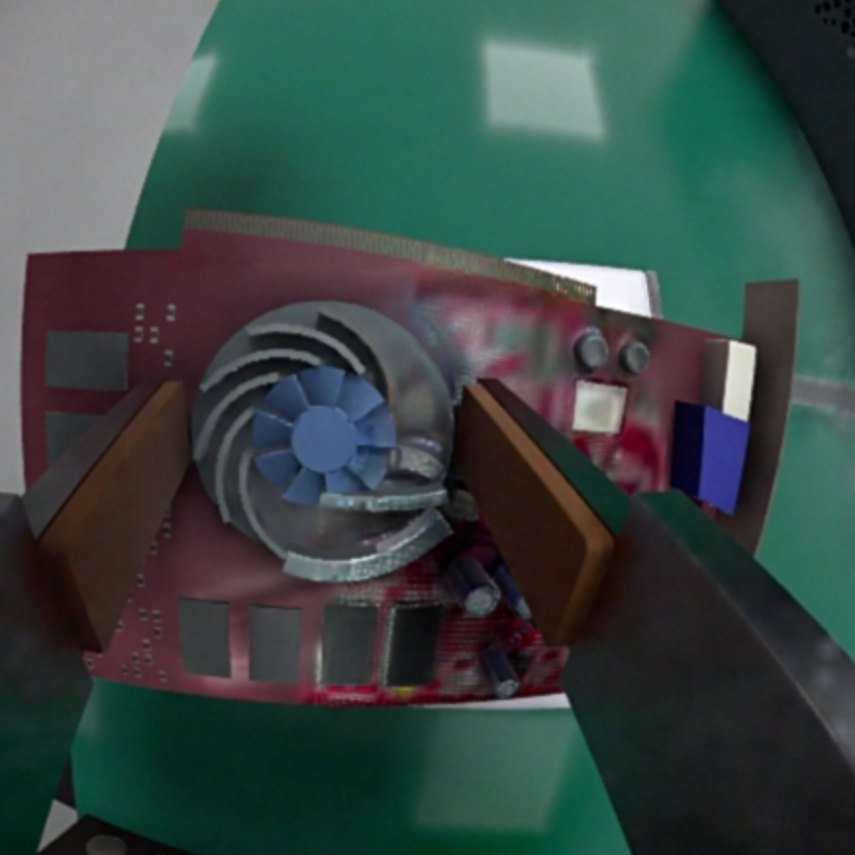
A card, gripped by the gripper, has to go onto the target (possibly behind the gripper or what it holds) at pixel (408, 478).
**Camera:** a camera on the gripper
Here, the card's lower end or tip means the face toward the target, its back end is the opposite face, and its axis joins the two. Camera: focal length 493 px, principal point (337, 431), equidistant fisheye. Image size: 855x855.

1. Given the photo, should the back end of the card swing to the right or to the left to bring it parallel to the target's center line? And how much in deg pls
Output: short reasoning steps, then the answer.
Lower end at (431, 503)
10 mm back along its center line: (443, 520)
If it were straight, that would be at (432, 504)
The difference has a component of 11.4 px to the right
At about 5.58 px/mm, that's 11.4 / 5.58 = 2.0 mm
Its back end leans asin(2.0 / 10) = 12° that way, so its lower end points to the left
Final answer: 12 degrees left
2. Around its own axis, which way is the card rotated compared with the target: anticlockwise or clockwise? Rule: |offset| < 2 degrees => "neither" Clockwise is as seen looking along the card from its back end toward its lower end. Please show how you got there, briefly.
Across its lower end, its midline runs from (24, 477) to (732, 501)
Matched to the target, that would run from (25, 484) to (733, 495)
So it's rolled about 1° clockwise
Final answer: neither
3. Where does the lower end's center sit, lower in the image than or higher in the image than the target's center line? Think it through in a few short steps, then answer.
Lower end at (431, 503), target at (408, 478)
Gap along the axis ≈ 49.0 mm
Pushed straight on, it lands at (428, 499)
Its miss has a component of 21.0 px toward the bottom of the picture
Scale that way ≈ 3.36 px/mm
Offset = 21.0 / 3.36 = 6.2 mm
Final answer: lower
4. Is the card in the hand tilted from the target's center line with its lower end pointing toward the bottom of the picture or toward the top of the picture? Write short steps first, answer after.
Lower end at (431, 503)
10 mm back along its center line: (443, 520)
If it were straight, that would be at (432, 504)
The difference has a component of 16.5 px toward the bottom of the picture
At about 5.59 px/mm, that's 16.5 / 5.59 = 3.0 mm
Its back end leans asin(3.0 / 10) = 17° that way, so its lower end points toward the top of the picture
Final answer: up
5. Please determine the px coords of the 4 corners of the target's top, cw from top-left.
(177, 264), (657, 270), (646, 704), (146, 666)
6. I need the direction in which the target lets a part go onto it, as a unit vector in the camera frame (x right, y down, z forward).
[0.17, 0.12, 0.98]
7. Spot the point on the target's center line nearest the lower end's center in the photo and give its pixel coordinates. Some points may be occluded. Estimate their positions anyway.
(402, 472)
